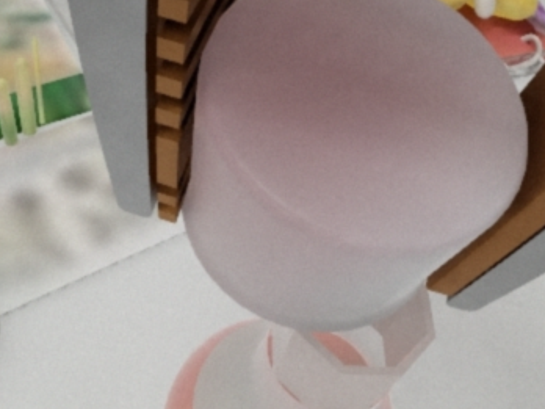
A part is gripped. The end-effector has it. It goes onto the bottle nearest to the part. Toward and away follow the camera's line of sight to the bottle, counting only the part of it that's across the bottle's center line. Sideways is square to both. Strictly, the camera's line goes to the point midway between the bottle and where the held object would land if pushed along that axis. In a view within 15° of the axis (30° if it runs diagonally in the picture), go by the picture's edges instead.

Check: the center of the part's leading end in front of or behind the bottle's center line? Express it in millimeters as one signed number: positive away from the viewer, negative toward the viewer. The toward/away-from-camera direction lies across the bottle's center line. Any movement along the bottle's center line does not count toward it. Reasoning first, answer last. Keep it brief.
Bottom at [318, 197], bottle at [365, 306]
Gap along the axis ≈ 24.5 mm
Pushed straight on, it lands at [277, 297]
Its miss has a component of 34.6 px toward the viewer
Scale that way ≈ 5.53 px/mm
Offset = 34.6 / 5.53 = 6.3 mm
Final answer: -6.3

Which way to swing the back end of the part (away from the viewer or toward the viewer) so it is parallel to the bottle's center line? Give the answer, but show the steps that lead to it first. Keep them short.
Bottom at [318, 197]
20 mm back along its center line: [370, 99]
If it were straight, that would be at [374, 64]
The difference has a component of 28.4 px toward the viewer
At about 6.63 px/mm, that's 28.4 / 6.63 = 4.3 mm
Its back end leans asin(4.3 / 20) = 12° that way, so its bottom points away from the viewer
Final answer: Away

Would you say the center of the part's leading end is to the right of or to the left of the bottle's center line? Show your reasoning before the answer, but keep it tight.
Bottom at [318, 197], bottle at [365, 306]
Gap along the axis ≈ 24.5 mm
Pushed straight on, it lands at [277, 297]
Its miss has a component of 81.3 px to the left
Scale that way ≈ 6.55 px/mm
Offset = 81.3 / 6.55 = 12.4 mm
Final answer: Left

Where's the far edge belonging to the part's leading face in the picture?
[376, 108]

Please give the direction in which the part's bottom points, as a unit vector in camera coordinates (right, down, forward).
[-0.28, 0.42, 0.86]

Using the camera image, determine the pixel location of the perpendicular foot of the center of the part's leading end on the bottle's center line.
[428, 213]
